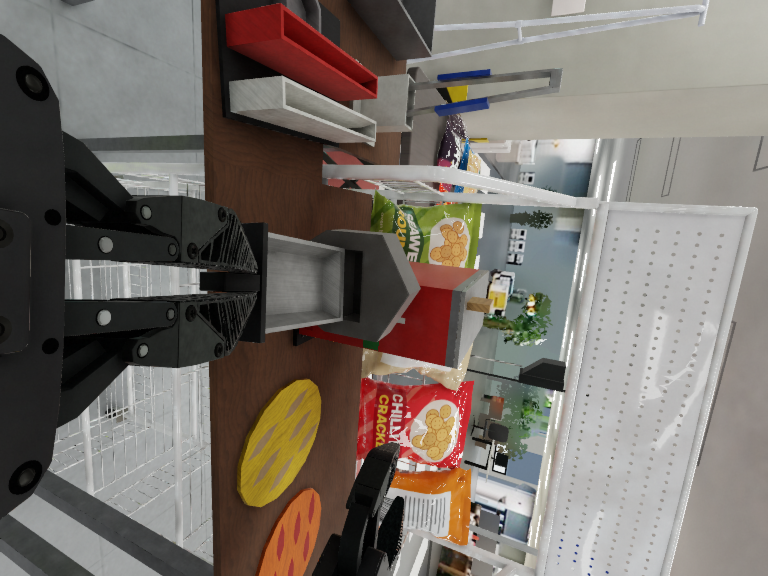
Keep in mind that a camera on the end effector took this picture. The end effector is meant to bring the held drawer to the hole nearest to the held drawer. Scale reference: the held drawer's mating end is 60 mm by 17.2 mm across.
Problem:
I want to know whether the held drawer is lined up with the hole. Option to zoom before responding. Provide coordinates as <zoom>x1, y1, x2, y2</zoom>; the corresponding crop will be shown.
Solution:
<zoom>150, 190, 400, 440</zoom>
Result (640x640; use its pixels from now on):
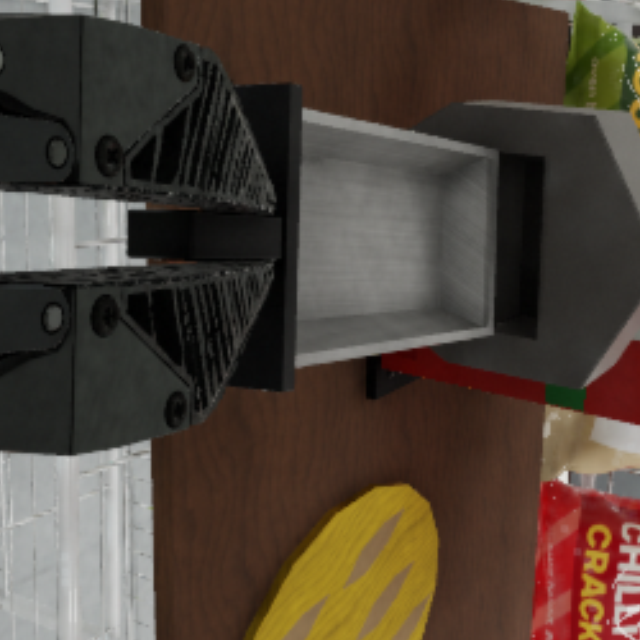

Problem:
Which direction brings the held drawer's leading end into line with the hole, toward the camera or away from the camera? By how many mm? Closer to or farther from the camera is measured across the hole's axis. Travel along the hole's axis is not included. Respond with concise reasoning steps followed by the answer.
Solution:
Leading end at [473, 242], hole at [515, 246]
Gap along the axis ≈ 11.3 mm
Pushed straight in, it lands at [490, 236]
Its miss has a component of 20.0 px away from the camera
Scale that way ≈ 2.56 px/mm
Offset = 20.0 / 2.56 = 7.8 mm
=> toward, 7.8 mm

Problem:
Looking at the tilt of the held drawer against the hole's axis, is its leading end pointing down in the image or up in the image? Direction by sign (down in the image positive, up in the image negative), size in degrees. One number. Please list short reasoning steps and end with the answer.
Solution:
Leading end at [473, 242]
50 mm back along its center line: [381, 239]
If it were straight, that would be at [379, 271]
The difference has a component of 29.3 px up in the image
At about 3.61 px/mm, that's 29.3 / 3.61 = 8.1 mm
Its tail end leans asin(8.1 / 50) = 9° that way, so its leading end points down in the image
=> 9

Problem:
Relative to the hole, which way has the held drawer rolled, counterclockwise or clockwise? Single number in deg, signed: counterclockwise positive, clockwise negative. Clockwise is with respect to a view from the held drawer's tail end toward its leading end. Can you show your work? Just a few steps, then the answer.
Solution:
Across its leading end, its midline runs from [470, 333] to [476, 150]
Matched to the hole, that would run from [462, 332] to [484, 150]
So it's rolled about 6° counterclockwise
=> 6

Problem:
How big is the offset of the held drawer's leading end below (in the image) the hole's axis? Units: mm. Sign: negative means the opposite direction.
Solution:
-5.7

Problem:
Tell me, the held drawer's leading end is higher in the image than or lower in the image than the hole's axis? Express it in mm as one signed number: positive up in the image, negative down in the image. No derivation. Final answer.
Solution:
5.7

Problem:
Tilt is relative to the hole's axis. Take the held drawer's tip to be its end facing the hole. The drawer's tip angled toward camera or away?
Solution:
away

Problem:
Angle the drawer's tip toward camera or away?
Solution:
toward
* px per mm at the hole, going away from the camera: 2.6
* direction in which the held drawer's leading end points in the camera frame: [0.38, 0.00, 0.92]
